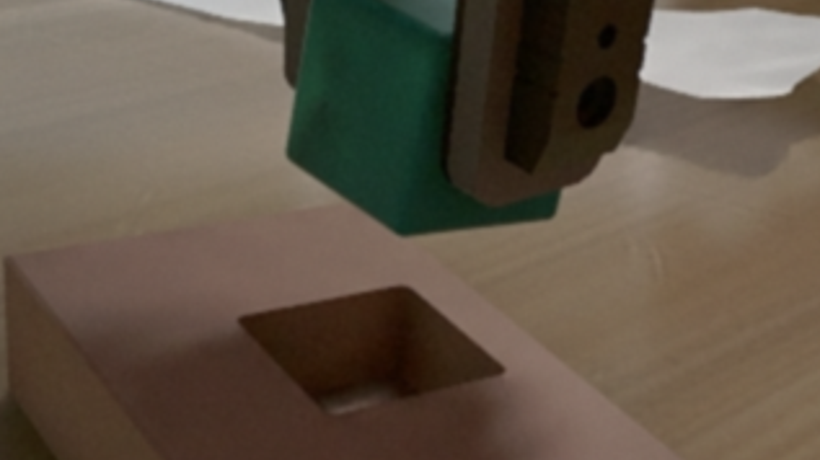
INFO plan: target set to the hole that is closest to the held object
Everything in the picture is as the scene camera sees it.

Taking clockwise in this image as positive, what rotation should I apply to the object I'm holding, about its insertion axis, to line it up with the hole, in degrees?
+6°

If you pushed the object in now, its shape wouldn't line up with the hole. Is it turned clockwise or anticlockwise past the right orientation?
It's turned anticlockwise past it.

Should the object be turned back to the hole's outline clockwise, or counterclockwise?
clockwise

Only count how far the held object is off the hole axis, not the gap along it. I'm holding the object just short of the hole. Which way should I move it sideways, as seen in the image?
Left.

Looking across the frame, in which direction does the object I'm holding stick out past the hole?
To the right.

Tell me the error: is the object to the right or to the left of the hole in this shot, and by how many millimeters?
To the right, 5 millimeters

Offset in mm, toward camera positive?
-2 mm

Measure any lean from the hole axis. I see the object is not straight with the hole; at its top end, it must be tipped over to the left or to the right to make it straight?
It must be tipped to the left.

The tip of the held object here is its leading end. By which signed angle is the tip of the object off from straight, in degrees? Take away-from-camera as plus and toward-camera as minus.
-4°

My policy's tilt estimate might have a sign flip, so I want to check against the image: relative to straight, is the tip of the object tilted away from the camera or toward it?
The tip is tilted toward the camera.
